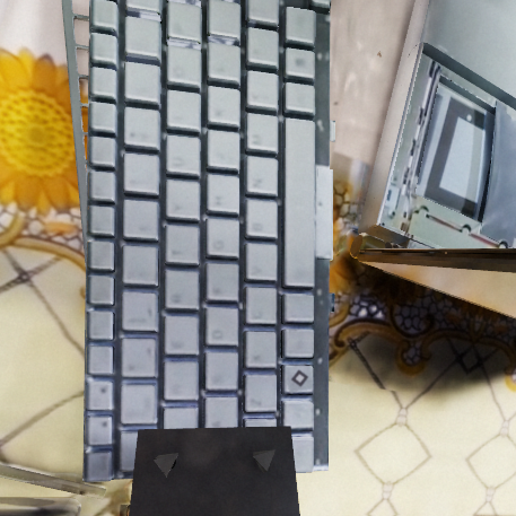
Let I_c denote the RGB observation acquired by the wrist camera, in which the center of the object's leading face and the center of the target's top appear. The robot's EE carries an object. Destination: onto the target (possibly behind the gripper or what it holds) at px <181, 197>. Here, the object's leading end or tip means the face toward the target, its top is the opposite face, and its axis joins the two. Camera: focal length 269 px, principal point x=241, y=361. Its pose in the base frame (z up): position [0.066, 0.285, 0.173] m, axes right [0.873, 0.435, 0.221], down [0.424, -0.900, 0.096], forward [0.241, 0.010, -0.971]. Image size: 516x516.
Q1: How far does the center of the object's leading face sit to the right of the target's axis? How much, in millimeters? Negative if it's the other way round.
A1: +17.0
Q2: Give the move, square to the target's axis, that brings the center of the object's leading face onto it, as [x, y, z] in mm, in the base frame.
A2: [-20.2, 6.8, 0.0]
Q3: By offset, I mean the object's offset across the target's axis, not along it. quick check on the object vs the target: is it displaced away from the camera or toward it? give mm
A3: toward the camera, 12.9 mm
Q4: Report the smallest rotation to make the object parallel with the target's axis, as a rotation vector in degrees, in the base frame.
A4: [3, 8, 0]
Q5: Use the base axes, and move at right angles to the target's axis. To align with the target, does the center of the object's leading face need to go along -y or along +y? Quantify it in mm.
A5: 6.8 mm +y
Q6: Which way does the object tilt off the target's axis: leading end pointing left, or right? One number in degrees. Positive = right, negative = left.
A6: +7
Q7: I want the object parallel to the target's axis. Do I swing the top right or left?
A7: right
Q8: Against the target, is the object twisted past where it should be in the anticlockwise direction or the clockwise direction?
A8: clockwise
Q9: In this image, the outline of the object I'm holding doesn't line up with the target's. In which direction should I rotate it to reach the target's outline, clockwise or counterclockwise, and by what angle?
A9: Counterclockwise, 3°.
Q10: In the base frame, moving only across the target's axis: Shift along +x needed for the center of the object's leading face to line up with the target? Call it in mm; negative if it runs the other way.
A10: -20.2
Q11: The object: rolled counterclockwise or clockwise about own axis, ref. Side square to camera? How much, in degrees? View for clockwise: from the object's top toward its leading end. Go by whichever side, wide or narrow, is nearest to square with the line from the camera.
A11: 2° counterclockwise
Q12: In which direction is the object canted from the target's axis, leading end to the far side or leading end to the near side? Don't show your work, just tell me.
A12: near side
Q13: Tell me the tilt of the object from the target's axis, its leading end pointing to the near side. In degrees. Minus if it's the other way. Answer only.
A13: +5
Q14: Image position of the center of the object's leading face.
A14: x=218, y=186
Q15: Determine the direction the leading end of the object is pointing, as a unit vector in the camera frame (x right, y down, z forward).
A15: [-0.12, 0.01, 0.99]
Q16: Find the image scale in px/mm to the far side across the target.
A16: 1.8
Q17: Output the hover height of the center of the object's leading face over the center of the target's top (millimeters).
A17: 45.6
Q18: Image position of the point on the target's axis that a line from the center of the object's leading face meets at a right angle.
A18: x=182, y=144
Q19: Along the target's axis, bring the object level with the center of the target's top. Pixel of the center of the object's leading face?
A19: x=207, y=226
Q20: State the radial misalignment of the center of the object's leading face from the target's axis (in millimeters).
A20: 21.4
